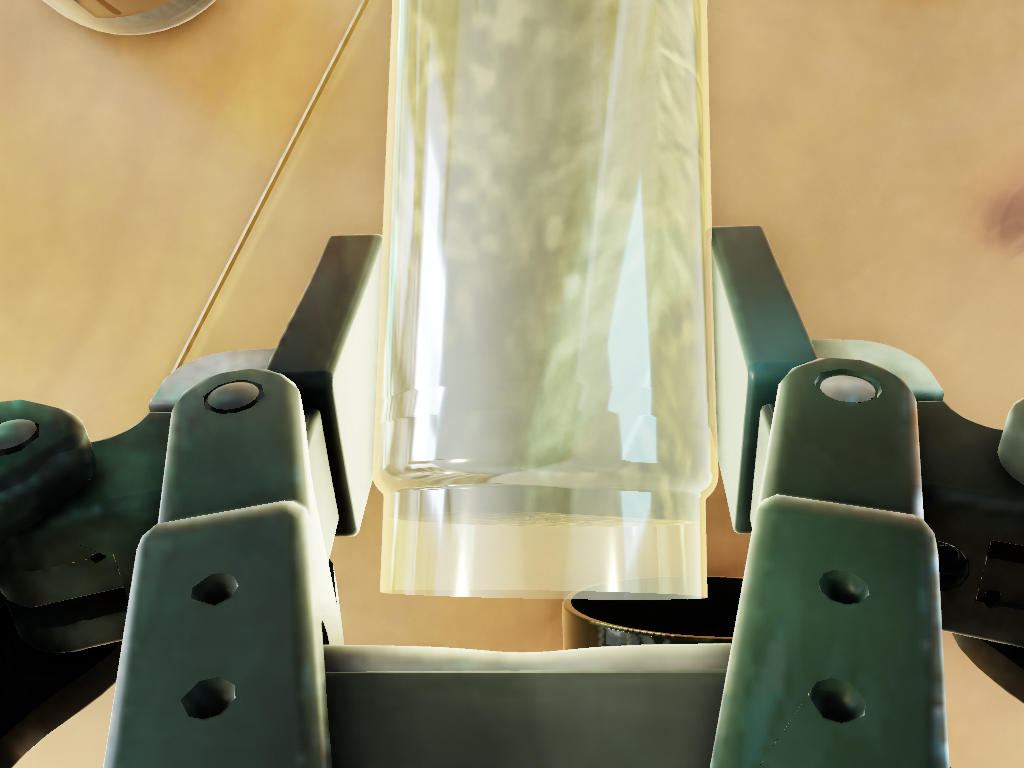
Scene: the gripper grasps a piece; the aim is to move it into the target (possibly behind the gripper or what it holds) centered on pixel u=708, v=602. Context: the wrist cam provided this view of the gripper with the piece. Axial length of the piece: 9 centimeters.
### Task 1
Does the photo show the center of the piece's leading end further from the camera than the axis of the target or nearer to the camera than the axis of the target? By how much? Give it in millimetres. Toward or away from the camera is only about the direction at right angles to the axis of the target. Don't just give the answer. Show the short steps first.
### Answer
Leading end at [542, 593], target at [708, 602]
Gap along the axis ≈ 7.0 mm
Pushed straight in, it lands at [543, 651]
Its miss has a component of 51.6 px nearer to the camera
Scale that way ≈ 1.73 px/mm
Offset = 51.6 / 1.73 = 29.8 mm
=> Nearer, 29.8 mm
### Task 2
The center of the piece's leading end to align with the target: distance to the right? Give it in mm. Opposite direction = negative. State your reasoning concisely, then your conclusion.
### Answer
Leading end at [542, 593], target at [708, 602]
Gap along the axis ≈ 7.0 mm
Pushed straight in, it lands at [543, 651]
Its miss has a component of 164.2 px to the left
Scale that way ≈ 7.37 px/mm
Offset = 164.2 / 7.37 = 22.3 mm
=> 22.3
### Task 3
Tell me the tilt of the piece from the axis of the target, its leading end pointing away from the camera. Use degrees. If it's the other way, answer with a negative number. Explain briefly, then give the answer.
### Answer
If it were straight, the piece would be seen about 78° from end-on
It's seen about 89° from end-on
Its tail end leans 89 - 78 = 11° further from the camera, so its leading end points nearer to the camera
=> -11
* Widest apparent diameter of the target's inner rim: 284 px
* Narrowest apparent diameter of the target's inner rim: 60 px
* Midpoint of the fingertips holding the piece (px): [545, 290]
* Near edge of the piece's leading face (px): [525, 598]
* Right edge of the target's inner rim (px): [851, 604]
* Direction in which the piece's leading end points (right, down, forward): [-0.02, 0.98, -0.18]
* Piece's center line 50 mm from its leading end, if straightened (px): [539, 188]
